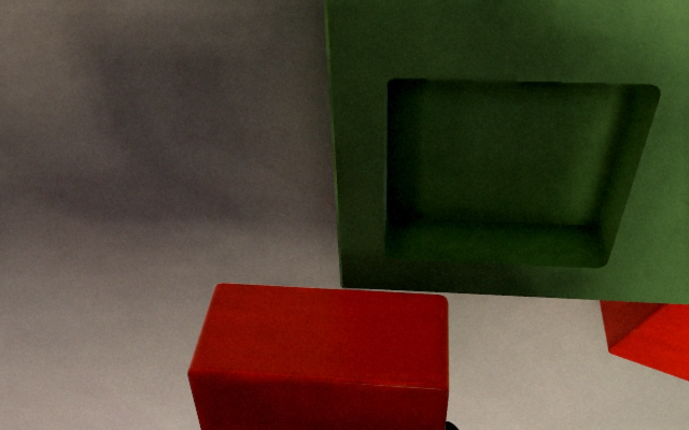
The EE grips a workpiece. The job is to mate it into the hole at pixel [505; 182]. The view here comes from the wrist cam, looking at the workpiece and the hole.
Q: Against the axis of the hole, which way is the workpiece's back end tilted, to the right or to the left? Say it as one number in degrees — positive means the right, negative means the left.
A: 0
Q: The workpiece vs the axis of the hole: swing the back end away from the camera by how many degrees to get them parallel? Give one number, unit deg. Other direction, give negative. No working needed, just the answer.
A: 4
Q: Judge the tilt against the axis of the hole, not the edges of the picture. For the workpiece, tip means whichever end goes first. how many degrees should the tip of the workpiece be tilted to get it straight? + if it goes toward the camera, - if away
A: +4°
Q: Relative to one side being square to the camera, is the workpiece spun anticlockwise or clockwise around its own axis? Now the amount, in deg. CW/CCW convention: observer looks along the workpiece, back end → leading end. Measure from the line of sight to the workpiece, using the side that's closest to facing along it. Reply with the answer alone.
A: Anticlockwise, 7°
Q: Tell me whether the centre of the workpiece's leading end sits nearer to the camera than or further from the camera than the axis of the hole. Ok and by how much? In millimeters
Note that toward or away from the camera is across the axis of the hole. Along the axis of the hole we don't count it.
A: Further, 21 mm
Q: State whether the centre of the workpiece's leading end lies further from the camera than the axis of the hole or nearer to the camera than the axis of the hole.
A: Further
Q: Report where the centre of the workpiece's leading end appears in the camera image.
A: (333,361)
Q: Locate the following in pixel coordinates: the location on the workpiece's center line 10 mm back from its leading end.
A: (325,419)
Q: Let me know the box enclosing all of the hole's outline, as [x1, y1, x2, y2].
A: [383, 77, 664, 268]
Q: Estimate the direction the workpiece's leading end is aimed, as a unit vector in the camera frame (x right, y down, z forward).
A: [0.10, -0.65, 0.76]
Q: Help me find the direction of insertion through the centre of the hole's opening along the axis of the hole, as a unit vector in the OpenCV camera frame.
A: [0.09, -0.70, 0.70]
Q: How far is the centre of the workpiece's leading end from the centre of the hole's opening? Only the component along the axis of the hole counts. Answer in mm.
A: 17 mm
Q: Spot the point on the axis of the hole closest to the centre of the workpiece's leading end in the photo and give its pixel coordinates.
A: (513,274)
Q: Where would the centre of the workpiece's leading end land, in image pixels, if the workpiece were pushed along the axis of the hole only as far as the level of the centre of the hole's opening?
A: (343,273)
